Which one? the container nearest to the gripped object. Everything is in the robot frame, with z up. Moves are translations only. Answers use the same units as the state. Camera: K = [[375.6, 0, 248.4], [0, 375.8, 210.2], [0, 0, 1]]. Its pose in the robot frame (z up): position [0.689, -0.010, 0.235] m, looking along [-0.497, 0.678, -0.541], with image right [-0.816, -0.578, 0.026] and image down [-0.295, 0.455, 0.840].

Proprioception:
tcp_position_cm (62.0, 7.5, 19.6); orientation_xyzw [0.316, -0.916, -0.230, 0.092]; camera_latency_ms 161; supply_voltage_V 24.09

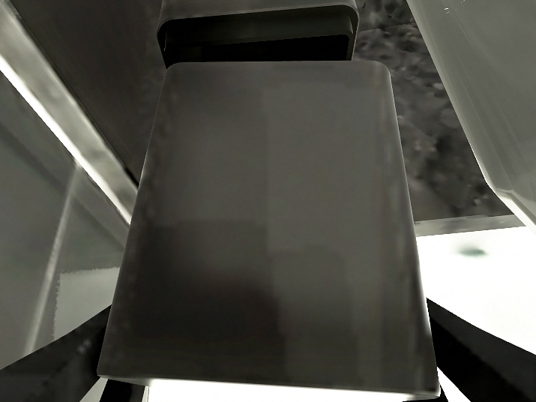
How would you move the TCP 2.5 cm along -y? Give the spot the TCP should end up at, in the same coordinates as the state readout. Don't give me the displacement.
(62.0, 5.0, 19.6)
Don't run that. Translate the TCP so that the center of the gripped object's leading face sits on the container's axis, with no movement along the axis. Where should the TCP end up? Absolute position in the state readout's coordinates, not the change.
(62.4, 7.6, 19.6)
